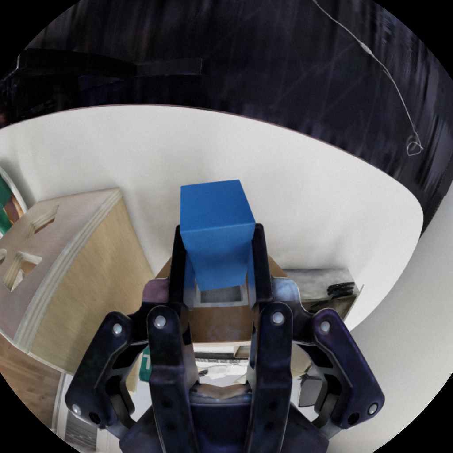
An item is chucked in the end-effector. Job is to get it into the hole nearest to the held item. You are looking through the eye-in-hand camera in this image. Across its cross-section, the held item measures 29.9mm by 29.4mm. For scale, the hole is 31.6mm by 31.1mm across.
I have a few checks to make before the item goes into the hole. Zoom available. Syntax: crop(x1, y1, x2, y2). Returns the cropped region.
crop(130, 170, 280, 320)
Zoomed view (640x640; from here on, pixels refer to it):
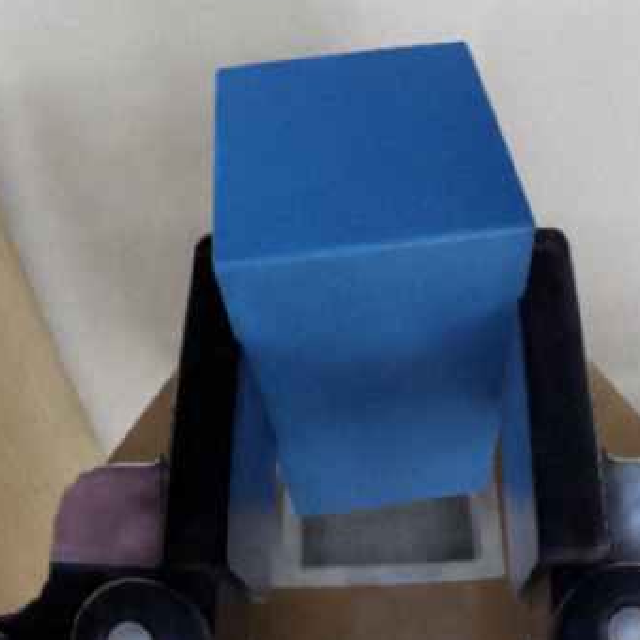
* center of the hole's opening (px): [379, 473]
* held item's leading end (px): [377, 420]
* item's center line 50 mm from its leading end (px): [361, 202]
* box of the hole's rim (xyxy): [282, 385, 483, 568]
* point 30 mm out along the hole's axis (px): [366, 381]
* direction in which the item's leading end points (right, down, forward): [0.00, 0.66, 0.75]
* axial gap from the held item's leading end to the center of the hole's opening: 6.7 mm
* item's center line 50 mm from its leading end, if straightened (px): [351, 206]
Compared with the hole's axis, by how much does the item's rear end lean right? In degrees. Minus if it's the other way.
1
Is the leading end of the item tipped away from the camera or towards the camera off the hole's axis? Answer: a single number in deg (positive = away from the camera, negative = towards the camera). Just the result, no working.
0
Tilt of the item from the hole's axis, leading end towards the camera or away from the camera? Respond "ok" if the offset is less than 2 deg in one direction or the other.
ok
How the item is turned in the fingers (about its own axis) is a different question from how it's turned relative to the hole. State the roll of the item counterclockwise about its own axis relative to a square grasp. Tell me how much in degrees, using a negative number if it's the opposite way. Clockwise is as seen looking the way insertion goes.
9
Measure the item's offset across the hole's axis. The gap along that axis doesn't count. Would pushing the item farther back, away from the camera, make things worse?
Yes
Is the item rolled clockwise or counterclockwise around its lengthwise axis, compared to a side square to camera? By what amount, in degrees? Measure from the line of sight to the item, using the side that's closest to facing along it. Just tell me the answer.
counterclockwise, 4 deg
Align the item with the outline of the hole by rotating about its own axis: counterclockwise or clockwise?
clockwise
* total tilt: 1 deg
